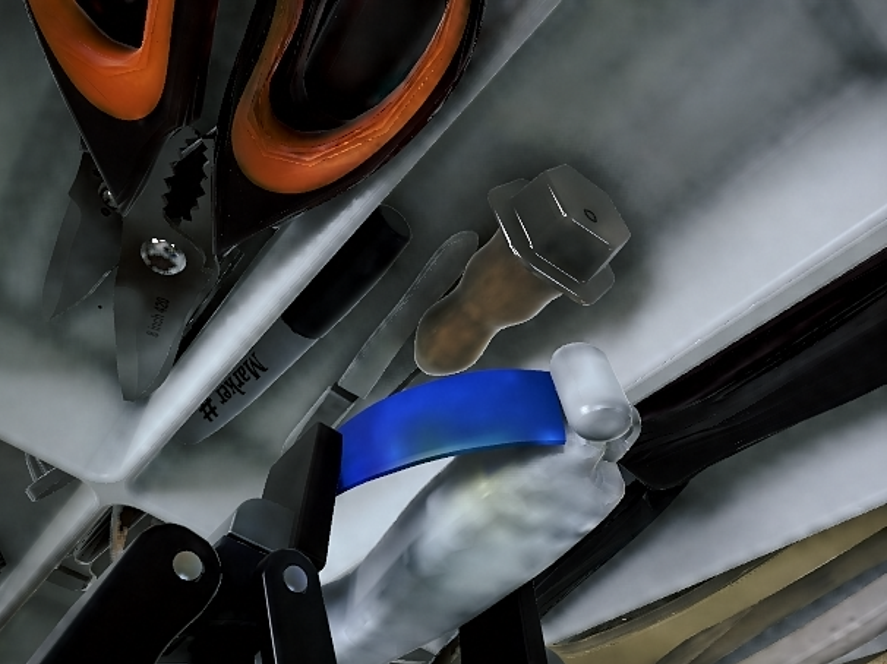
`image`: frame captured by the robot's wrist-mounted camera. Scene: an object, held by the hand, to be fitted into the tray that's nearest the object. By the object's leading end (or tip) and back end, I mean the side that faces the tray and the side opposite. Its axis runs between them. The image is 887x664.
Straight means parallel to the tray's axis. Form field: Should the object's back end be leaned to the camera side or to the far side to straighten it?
The back end should be leaned 7° to the far side.
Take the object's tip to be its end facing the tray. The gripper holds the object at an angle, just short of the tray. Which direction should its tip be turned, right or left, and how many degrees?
Right, 6 degrees
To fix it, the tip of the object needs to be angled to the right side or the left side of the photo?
It needs to be angled to the right side.
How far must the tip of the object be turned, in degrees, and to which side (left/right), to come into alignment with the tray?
6 degrees, right
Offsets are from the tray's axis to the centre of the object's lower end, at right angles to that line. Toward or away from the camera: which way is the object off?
Away from the camera
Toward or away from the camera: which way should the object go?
Toward the camera
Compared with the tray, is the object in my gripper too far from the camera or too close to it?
It's too far from the camera.
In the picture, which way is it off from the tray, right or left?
left
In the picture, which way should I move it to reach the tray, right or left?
right
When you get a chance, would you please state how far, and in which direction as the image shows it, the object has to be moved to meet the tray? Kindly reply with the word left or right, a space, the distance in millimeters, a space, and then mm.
right 9.7 mm
